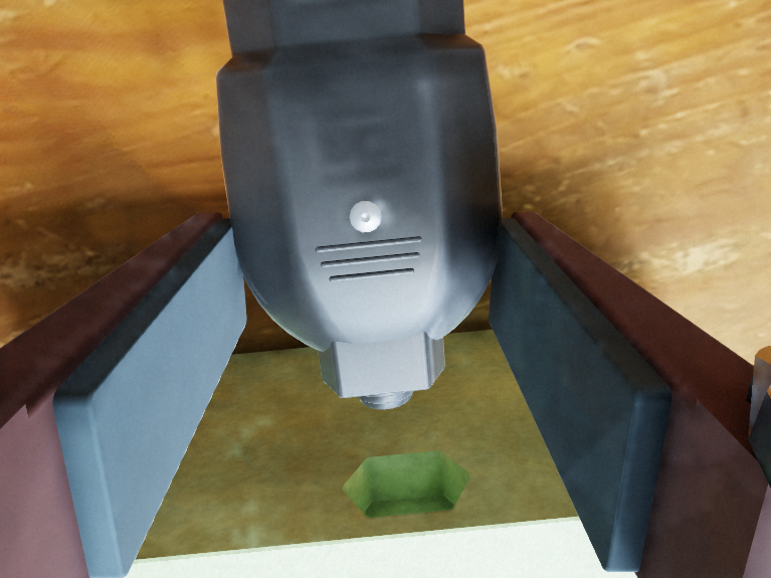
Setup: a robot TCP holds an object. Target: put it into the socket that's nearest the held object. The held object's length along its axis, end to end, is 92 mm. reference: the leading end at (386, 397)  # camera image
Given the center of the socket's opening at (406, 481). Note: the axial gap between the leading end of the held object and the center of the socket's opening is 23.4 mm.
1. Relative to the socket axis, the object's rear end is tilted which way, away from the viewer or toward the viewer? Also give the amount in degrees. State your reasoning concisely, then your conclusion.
If it were straight, the object would be seen about 62° from end-on
It's seen about 62° from end-on
Its rear end leans 62 - 62 = 0°
Answer: 0°
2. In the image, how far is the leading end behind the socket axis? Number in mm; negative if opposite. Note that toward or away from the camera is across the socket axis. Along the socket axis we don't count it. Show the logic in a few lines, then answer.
Leading end at (386, 397), socket at (406, 481)
Gap along the axis ≈ 23.4 mm
Pushed straight in, it lands at (396, 503)
Its miss has a component of 20.9 px toward the viewer
Scale that way ≈ 3.13 px/mm
Offset = 20.9 / 3.13 = 6.7 mm
Answer: -6.7
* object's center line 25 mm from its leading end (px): (372, 267)
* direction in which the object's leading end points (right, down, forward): [0.10, 0.94, 0.31]
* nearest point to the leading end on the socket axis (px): (396, 379)
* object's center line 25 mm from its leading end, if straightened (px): (373, 267)
